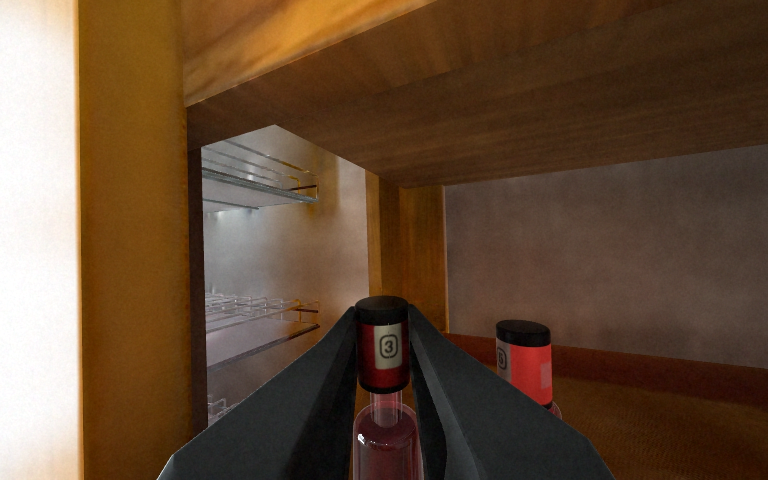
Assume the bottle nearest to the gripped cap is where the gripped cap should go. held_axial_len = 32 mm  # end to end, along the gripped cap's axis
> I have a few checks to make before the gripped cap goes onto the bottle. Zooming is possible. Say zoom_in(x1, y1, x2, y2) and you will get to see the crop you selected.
zoom_in(310, 280, 480, 450)
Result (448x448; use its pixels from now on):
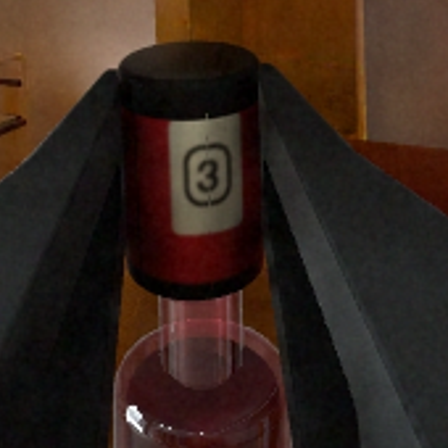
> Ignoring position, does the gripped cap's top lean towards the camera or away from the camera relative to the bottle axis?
towards
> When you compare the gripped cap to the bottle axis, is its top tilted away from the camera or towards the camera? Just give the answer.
towards
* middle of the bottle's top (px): (200,282)
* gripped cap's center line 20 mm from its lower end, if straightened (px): (192,128)
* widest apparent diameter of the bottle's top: 83 px
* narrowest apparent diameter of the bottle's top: 44 px
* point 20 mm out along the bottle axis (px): (196,154)
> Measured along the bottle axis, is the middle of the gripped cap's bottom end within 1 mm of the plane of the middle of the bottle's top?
no
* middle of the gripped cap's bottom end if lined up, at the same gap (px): (199,257)
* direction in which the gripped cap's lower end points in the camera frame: [0.03, 1.00, 0.07]
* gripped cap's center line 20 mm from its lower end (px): (191,132)
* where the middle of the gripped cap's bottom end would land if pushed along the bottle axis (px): (196,281)
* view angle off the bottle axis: 62°
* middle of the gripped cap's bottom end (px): (195,256)
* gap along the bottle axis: 3.9 mm
